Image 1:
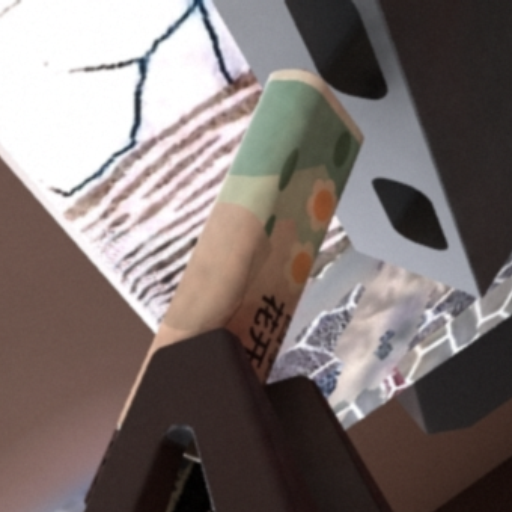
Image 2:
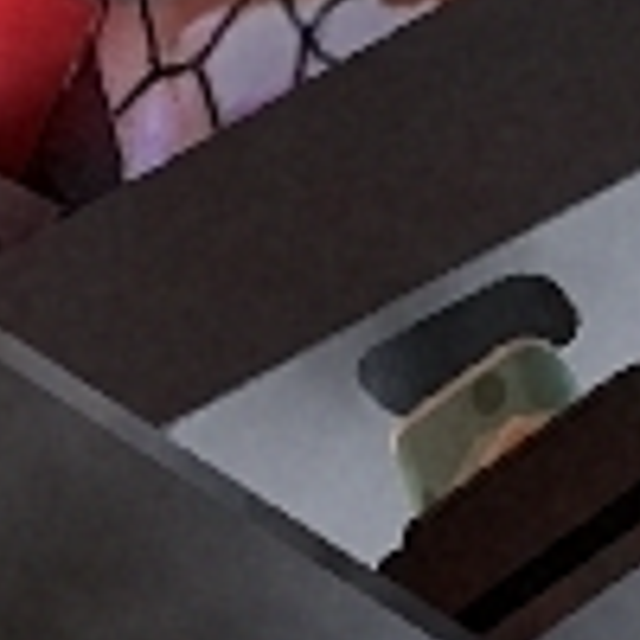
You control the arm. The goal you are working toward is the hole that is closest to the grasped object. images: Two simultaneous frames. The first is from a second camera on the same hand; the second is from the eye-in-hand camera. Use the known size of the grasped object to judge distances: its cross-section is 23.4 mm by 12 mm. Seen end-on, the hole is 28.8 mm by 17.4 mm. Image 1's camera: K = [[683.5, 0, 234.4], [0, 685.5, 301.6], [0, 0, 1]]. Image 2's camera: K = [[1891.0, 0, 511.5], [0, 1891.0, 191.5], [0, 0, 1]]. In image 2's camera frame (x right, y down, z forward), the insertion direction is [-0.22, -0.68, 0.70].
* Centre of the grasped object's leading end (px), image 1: x=319, y=106
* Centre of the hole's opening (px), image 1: x=336, y=44
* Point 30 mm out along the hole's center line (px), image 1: x=248, y=164
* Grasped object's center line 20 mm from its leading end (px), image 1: x=279, y=201
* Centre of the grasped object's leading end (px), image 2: x=480, y=406
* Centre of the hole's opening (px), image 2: x=468, y=347
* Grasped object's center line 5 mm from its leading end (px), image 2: x=489, y=431
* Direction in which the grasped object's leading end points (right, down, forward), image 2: [-0.24, -0.51, 0.83]
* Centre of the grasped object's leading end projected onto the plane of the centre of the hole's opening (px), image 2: x=457, y=324
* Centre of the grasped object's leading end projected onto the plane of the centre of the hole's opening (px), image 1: x=358, y=52
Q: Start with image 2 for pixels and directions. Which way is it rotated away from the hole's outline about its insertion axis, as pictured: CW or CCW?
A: CCW
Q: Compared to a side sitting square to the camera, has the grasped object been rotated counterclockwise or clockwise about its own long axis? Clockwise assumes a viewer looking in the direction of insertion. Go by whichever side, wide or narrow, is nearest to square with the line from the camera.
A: Counterclockwise
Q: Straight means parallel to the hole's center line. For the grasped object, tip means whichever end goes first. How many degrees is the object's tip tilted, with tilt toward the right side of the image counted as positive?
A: -4°
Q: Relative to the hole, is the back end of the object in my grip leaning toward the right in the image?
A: Yes
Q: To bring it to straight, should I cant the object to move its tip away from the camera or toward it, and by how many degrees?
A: Tip toward the camera, 12°
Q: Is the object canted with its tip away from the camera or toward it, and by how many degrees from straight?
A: Tip away from the camera, 12°
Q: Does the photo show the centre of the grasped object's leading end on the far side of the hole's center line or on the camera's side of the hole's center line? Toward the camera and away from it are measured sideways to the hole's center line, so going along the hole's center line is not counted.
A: Camera's side
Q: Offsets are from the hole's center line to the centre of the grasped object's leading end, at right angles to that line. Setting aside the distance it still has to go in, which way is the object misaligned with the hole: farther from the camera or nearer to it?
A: Nearer
